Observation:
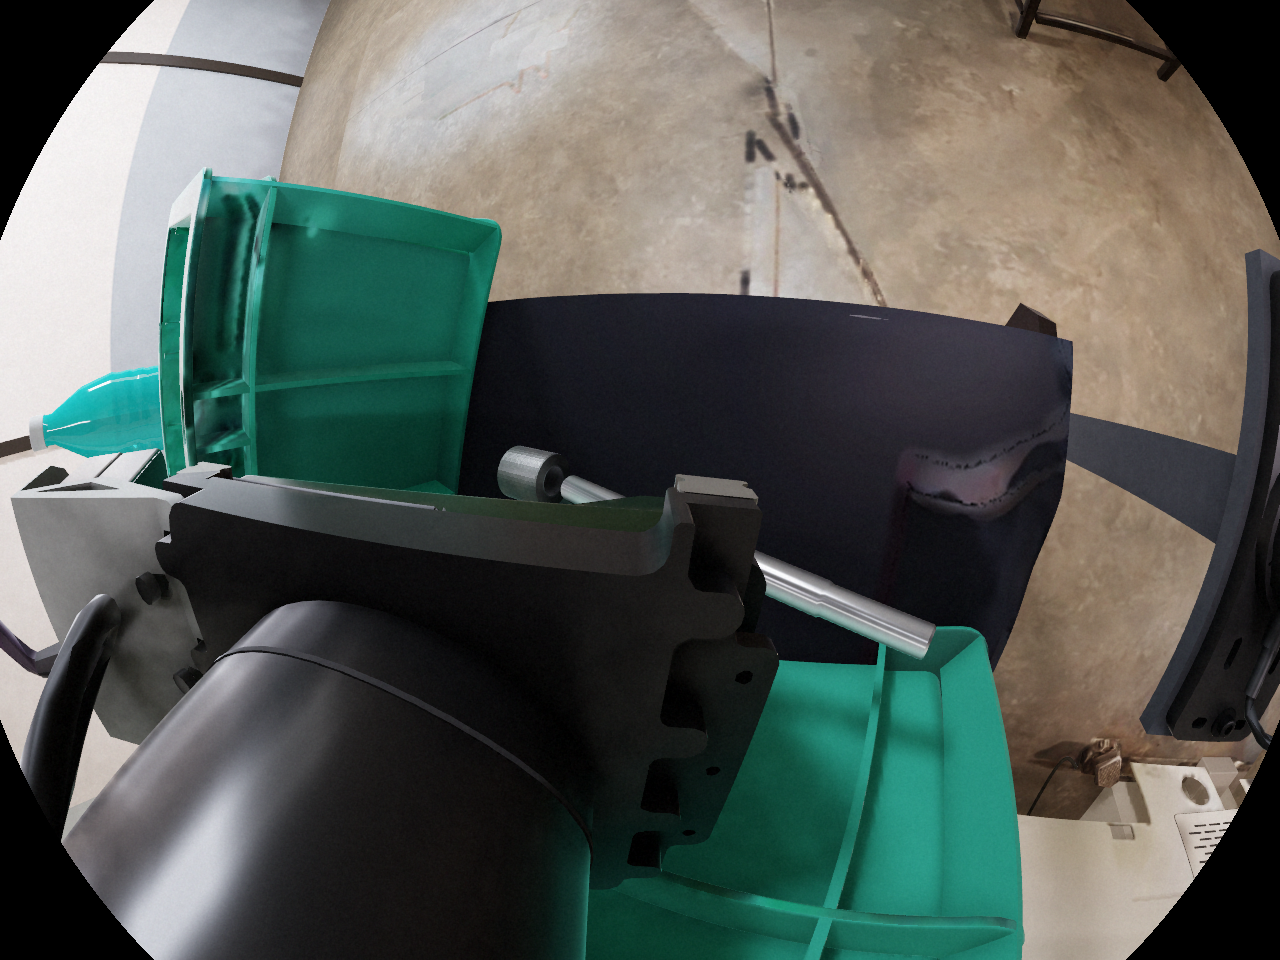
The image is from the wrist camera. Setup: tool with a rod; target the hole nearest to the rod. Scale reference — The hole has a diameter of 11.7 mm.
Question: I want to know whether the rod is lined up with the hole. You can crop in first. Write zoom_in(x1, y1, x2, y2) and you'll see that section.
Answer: zoom_in(520, 430, 620, 530)
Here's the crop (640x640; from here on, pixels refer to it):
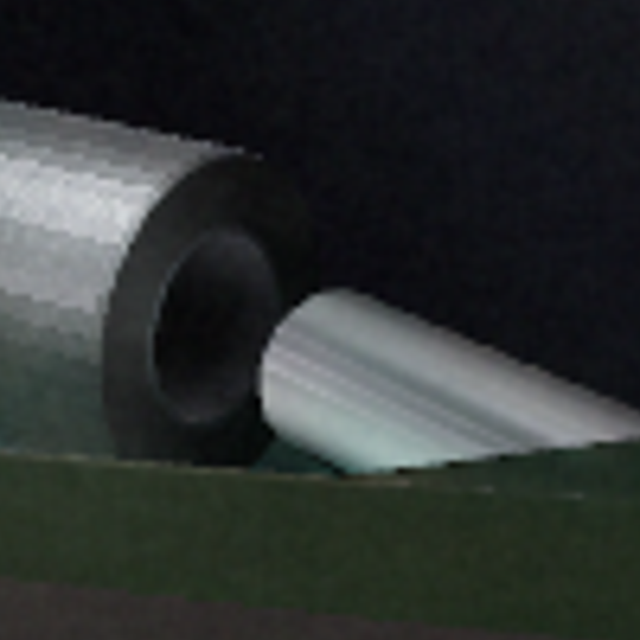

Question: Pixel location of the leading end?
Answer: x=315, y=364

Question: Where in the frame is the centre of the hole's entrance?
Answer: x=215, y=327

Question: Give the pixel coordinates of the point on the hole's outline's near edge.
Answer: x=157, y=312

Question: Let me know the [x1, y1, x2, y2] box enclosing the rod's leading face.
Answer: [250, 284, 379, 443]

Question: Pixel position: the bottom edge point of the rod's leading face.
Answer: x=289, y=442

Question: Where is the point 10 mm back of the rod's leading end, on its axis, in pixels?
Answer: x=422, y=413

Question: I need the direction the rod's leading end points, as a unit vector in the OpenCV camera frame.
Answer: [-0.72, -0.27, 0.63]

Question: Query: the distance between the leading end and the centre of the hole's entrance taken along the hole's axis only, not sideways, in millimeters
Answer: 6.8

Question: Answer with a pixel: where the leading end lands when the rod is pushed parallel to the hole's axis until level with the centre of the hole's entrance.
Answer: x=228, y=342

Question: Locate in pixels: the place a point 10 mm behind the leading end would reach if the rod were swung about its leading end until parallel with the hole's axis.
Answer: x=450, y=398

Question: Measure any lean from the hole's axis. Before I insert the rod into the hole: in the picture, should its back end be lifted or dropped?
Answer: Lifted

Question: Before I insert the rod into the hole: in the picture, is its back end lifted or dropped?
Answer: Dropped

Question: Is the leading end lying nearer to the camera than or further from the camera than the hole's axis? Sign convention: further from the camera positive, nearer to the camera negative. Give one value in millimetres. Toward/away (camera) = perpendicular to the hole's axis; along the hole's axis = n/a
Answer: 1.6

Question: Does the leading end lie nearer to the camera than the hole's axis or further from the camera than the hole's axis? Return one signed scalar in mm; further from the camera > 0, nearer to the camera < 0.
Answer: 1.6

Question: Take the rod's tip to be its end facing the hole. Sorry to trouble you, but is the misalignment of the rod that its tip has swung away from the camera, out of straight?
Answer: Yes
